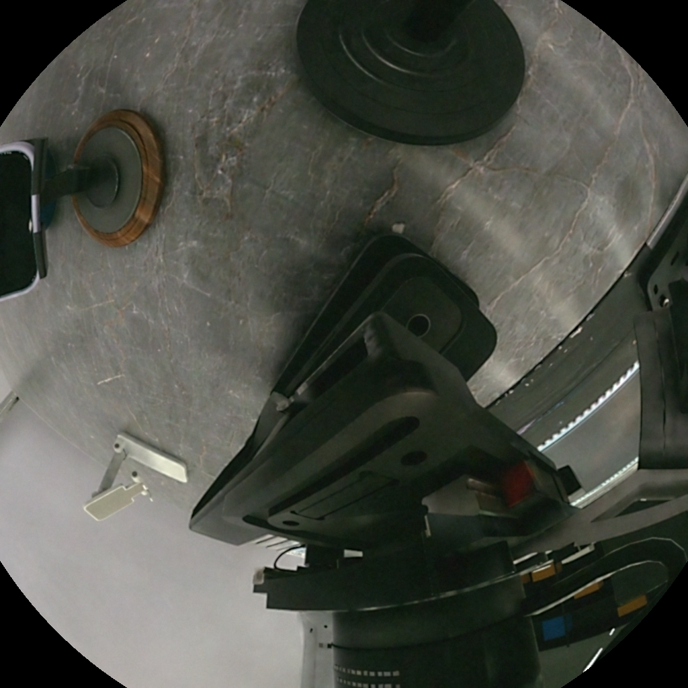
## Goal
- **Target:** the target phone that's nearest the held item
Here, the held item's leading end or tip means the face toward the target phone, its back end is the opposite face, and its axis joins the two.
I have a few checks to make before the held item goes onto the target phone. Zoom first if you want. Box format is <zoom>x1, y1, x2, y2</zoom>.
<zoom>220, 80, 610, 470</zoom>
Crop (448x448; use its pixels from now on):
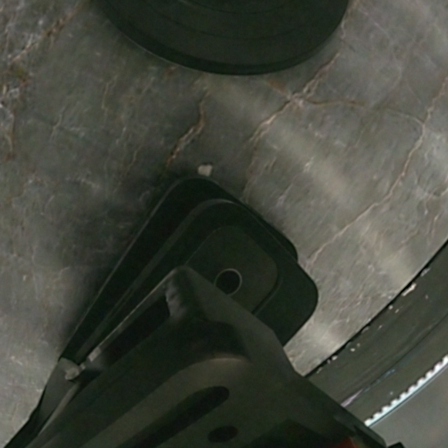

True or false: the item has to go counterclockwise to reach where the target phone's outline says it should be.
True.

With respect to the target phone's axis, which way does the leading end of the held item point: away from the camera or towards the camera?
Away

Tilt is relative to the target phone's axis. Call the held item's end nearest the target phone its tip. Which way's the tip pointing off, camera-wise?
Away from the camera.

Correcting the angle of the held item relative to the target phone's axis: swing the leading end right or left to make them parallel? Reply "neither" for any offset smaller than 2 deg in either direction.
Right

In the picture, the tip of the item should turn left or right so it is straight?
right
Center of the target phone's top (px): (163, 326)
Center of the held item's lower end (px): (162, 365)
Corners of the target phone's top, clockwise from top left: (190, 170), (307, 260), (146, 414), (51, 373)
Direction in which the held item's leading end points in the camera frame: [-0.13, -0.45, 0.88]
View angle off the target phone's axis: 39 deg

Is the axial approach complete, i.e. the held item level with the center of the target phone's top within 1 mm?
No
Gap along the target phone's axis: 29.0 mm
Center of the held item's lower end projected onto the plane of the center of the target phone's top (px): (162, 327)
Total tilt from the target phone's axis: 13 deg
